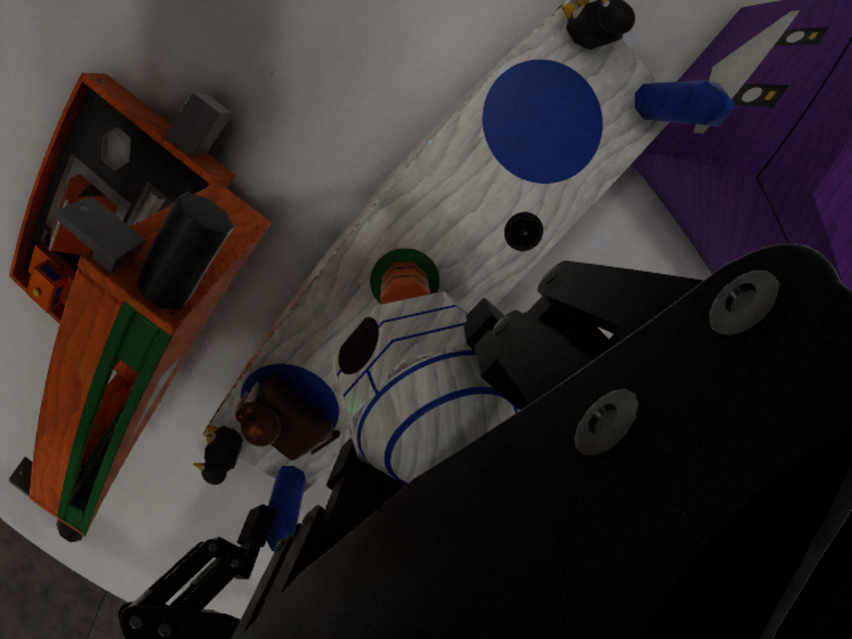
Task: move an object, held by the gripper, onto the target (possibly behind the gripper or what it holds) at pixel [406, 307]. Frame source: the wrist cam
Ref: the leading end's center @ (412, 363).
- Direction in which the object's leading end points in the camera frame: [-0.35, -0.55, 0.76]
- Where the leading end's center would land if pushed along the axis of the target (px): (409, 314)
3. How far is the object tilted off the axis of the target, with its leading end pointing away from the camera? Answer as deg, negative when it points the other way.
-10
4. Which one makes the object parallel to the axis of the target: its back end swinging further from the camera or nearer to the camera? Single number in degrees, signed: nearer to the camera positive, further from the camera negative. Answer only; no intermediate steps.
10
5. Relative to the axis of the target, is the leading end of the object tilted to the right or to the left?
Left
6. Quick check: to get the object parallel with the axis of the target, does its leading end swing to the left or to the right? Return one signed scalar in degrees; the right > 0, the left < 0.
17
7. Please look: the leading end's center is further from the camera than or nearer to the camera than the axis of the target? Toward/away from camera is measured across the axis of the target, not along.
Further
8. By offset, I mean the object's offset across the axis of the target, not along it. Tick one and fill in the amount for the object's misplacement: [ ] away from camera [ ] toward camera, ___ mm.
Away from camera, 2.5 mm
